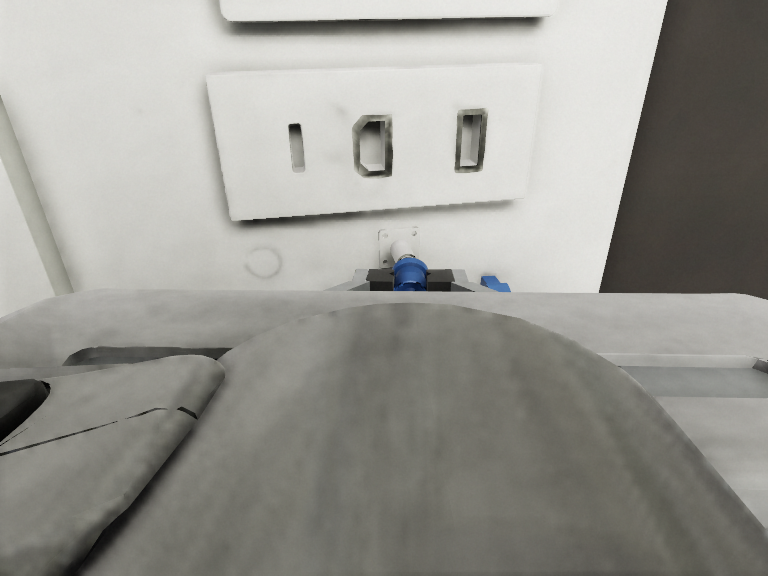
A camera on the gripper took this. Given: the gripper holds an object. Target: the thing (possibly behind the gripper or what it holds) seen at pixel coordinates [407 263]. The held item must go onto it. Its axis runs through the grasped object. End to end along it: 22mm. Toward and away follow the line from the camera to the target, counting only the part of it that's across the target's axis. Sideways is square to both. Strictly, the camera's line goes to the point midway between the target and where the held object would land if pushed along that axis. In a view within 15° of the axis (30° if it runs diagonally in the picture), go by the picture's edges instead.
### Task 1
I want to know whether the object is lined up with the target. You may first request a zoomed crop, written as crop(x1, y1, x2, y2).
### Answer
crop(360, 210, 460, 310)
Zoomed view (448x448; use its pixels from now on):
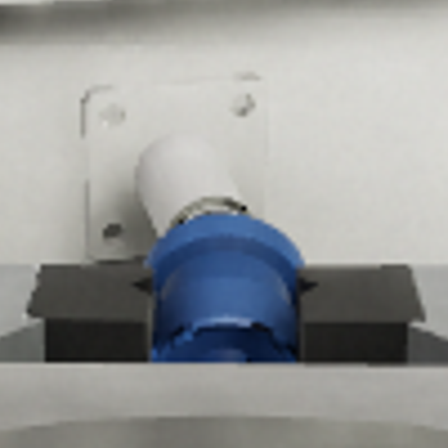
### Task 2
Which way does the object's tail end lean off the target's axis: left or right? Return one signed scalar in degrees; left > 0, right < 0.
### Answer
15.1
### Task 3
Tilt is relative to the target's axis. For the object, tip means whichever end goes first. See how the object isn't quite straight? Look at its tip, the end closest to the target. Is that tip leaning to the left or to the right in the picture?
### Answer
Right
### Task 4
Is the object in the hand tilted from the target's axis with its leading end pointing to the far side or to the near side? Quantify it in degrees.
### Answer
Near side, 2.1 degrees
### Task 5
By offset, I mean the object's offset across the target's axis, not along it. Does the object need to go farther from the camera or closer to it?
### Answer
Closer to the camera, by 2 mm.
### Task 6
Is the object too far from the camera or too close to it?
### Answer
Too far from the camera, by 2 mm.
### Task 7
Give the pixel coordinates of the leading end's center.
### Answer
[224, 278]
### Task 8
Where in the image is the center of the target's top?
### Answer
[212, 241]
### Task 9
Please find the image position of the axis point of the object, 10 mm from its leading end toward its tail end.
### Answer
[224, 346]
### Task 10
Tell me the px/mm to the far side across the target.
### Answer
9.8
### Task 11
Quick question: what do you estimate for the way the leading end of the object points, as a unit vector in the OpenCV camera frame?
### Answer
[0.04, -0.61, 0.79]
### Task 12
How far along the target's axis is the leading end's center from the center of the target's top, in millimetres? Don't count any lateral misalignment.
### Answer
2 mm
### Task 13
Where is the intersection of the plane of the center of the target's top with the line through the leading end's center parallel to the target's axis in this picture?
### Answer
[218, 265]
